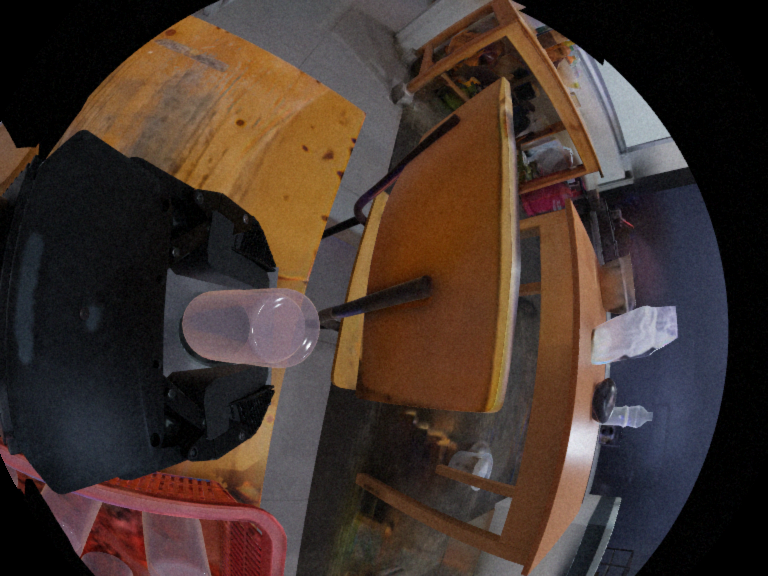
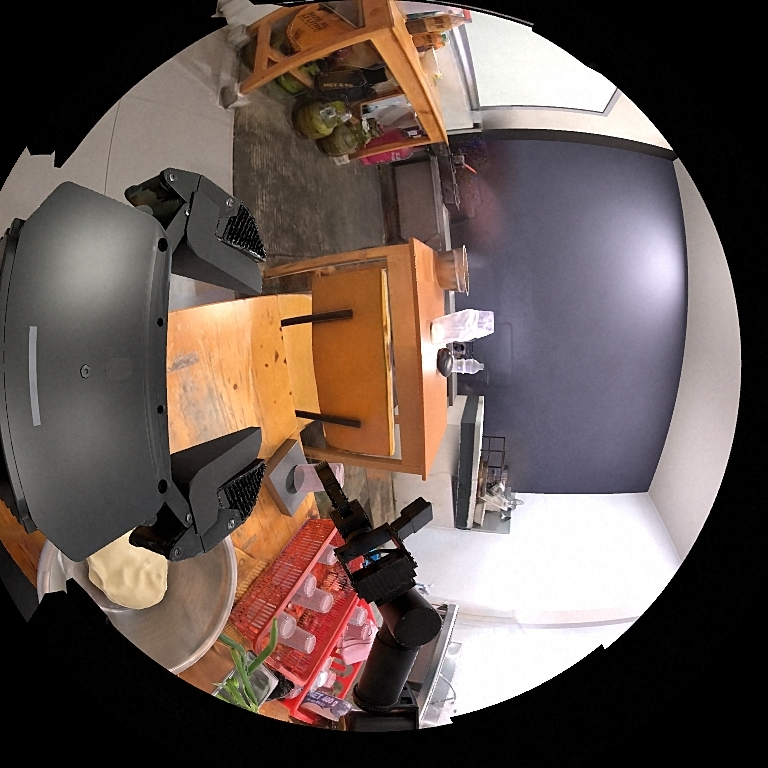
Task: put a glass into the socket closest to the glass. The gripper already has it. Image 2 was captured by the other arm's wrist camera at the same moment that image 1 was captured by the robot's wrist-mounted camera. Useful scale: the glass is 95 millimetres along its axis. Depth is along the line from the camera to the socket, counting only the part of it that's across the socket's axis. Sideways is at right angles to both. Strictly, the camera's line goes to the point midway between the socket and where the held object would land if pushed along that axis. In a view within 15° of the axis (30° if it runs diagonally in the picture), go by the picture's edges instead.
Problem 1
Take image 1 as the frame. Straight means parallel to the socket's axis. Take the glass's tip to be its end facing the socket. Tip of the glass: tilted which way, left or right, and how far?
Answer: 19° to the left
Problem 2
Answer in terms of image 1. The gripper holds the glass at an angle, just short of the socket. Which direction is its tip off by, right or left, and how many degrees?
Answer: Left, 19 degrees
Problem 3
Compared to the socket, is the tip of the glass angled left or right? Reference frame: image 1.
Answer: Left.
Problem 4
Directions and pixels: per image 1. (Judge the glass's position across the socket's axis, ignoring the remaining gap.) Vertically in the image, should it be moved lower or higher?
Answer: Lower
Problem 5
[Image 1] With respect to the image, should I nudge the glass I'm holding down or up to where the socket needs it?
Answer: down
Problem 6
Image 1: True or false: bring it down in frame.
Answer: True
